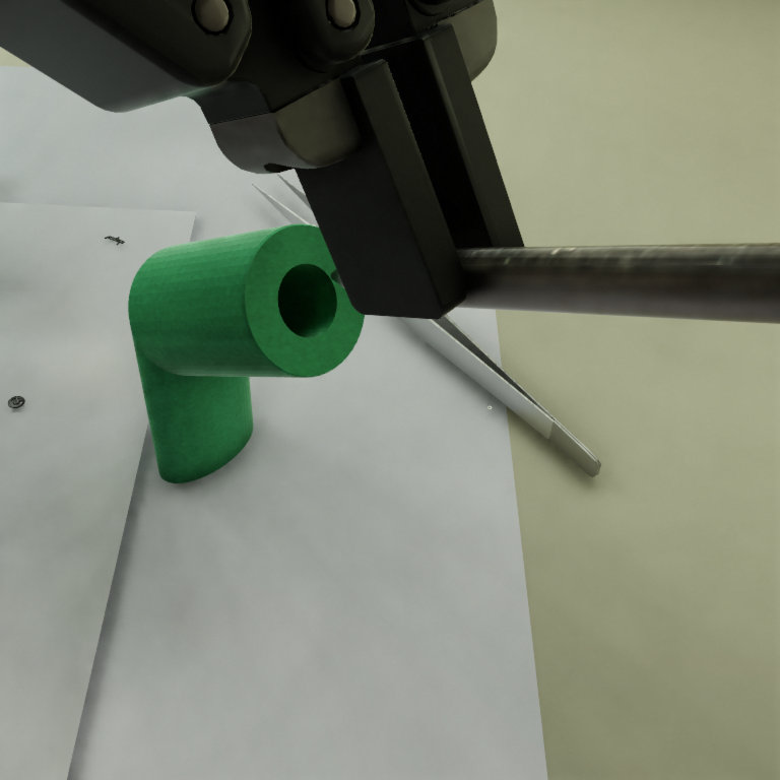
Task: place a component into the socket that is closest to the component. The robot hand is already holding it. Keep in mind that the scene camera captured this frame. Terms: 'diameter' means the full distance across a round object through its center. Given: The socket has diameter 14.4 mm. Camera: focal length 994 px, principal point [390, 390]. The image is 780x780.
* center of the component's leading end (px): [333, 275]
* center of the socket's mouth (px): [308, 300]
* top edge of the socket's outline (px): [304, 263]
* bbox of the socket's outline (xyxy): [278, 263, 336, 337]
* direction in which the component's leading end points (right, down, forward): [-0.63, -0.10, 0.77]
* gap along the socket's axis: 12.3 mm
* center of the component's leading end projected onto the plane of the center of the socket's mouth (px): [293, 279]
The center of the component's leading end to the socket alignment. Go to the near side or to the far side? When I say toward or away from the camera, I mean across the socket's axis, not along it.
far side
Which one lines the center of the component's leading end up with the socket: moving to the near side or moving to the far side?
far side
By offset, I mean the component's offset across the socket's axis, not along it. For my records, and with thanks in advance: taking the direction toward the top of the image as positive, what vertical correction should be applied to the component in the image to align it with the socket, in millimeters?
-4.3 mm
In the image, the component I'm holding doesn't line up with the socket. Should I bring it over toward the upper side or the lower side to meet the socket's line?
lower
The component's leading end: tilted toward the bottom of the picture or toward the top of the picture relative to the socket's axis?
up
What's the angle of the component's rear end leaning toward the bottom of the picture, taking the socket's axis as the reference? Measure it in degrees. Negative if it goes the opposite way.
4
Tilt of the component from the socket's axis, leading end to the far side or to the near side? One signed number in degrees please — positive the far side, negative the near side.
4
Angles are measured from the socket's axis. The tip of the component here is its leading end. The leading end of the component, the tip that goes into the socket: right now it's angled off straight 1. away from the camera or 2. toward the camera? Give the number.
1
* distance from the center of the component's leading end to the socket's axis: 5.2 mm
